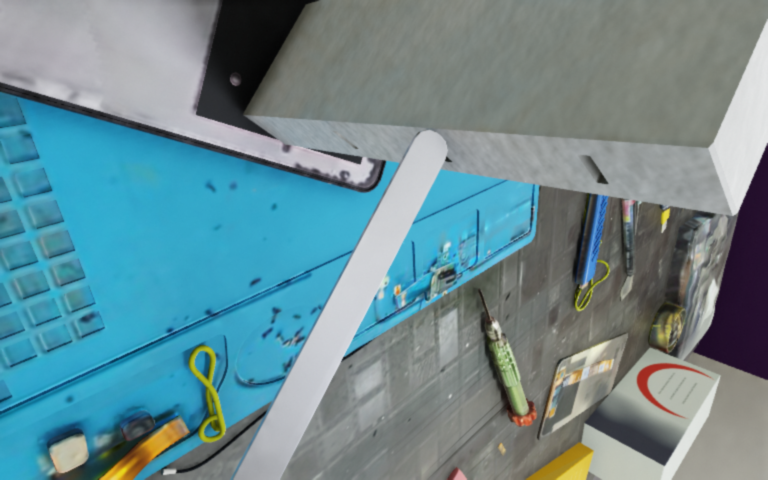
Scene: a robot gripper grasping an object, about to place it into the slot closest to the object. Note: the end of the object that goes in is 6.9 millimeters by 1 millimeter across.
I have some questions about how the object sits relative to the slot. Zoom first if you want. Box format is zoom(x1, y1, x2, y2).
zoom(270, 40, 520, 290)
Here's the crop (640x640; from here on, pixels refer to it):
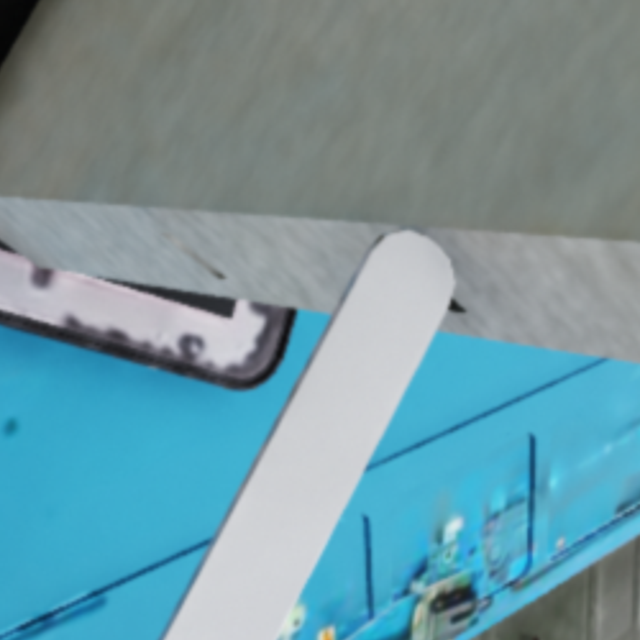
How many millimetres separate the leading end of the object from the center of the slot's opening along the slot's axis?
0.4 mm
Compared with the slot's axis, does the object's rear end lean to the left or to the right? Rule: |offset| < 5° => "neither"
neither
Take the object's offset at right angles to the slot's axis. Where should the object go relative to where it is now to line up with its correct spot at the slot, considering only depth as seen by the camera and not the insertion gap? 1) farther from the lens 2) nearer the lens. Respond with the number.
1
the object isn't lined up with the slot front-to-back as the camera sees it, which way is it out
forward, toward the camera
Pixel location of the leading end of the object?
(428, 239)
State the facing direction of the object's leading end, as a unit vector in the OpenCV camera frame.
[0.46, -0.88, 0.10]
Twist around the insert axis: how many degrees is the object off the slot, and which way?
17.1°, counterclockwise
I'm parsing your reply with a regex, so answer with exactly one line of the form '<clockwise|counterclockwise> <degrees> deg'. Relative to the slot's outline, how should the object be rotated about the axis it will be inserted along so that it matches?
clockwise 17.1 deg
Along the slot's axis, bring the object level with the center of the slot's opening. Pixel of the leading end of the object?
(431, 234)
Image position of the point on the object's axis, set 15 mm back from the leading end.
(323, 440)
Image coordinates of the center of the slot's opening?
(430, 284)
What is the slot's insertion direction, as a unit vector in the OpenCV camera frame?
[0.46, -0.88, 0.11]
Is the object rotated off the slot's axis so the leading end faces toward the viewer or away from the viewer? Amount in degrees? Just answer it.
toward, 0.9°
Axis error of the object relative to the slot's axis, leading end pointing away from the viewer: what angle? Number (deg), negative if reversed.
-0.9
